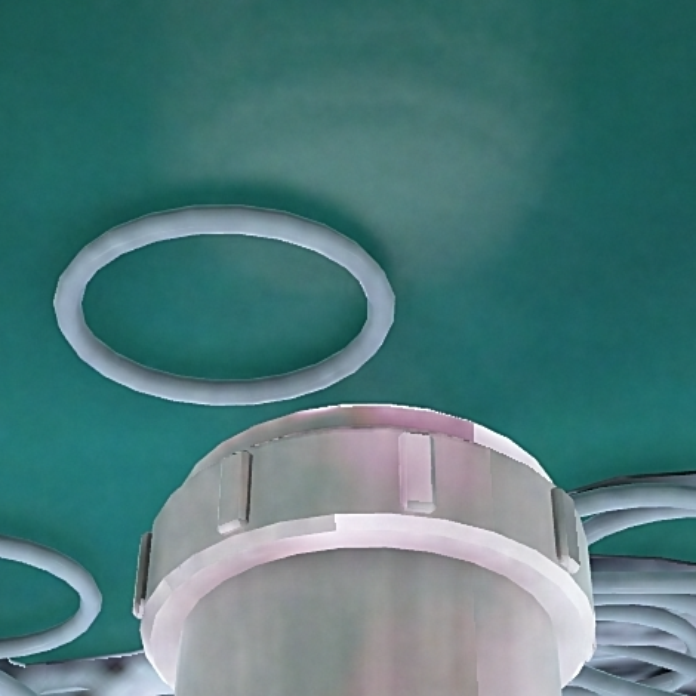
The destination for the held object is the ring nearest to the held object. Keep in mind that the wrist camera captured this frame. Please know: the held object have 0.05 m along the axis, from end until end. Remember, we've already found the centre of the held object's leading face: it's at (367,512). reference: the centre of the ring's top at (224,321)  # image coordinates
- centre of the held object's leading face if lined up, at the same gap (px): (220,473)
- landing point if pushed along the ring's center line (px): (363,364)
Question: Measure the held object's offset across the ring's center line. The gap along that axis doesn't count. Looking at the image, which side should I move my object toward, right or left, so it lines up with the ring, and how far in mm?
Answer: Left, 10.1 mm
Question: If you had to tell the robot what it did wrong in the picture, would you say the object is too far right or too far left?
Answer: I'd say it's too far right.
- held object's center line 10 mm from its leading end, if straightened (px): (372,650)
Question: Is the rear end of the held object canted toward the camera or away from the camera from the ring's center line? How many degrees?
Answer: toward, 6°
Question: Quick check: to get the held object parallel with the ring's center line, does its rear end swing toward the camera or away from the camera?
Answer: away
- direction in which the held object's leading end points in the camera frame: [0.00, -0.70, 0.71]
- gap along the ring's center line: 12.0 mm
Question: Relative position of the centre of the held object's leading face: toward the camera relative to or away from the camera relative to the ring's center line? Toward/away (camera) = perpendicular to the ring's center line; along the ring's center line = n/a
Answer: away
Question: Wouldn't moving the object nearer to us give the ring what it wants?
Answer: Yes
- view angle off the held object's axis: 57°
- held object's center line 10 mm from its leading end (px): (368,642)
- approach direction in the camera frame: [-0.03, -0.77, 0.64]
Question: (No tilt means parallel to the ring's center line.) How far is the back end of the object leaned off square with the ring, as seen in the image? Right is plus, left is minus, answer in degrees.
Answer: -2°
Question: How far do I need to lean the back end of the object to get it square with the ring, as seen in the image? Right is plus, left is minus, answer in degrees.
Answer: 2°
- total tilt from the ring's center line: 6°
